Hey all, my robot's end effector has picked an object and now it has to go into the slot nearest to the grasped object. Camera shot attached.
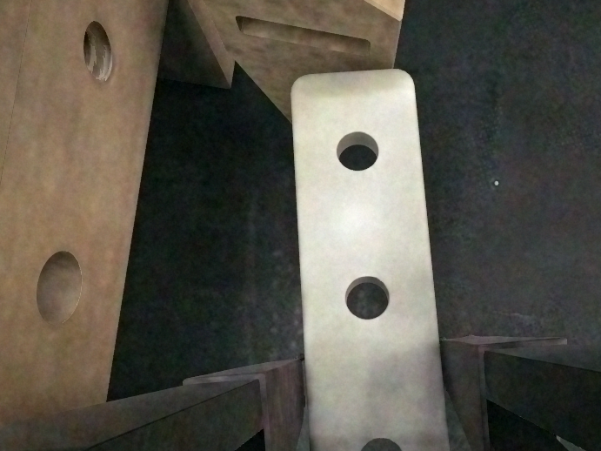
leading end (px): (352, 76)
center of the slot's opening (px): (304, 36)
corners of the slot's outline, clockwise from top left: (233, 14), (370, 40), (369, 57), (240, 33)
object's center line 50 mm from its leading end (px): (367, 269)
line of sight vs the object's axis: 54°
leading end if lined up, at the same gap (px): (302, 50)
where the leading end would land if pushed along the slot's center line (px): (354, 63)

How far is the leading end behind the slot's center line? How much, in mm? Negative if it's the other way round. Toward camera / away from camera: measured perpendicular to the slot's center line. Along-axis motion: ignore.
6.4

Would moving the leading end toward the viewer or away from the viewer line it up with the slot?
toward

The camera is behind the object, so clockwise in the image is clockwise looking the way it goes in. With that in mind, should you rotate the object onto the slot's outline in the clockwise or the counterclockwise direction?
Rotate it in the clockwise direction.

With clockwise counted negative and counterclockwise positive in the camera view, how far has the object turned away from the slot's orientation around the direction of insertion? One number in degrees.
+3°

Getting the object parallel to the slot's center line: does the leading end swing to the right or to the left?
right

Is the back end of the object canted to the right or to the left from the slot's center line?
right

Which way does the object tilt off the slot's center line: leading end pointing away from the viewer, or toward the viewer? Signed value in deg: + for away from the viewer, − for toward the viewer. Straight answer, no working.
10

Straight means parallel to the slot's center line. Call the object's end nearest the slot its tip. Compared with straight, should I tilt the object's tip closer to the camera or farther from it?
Closer to the camera.
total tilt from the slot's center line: 15°
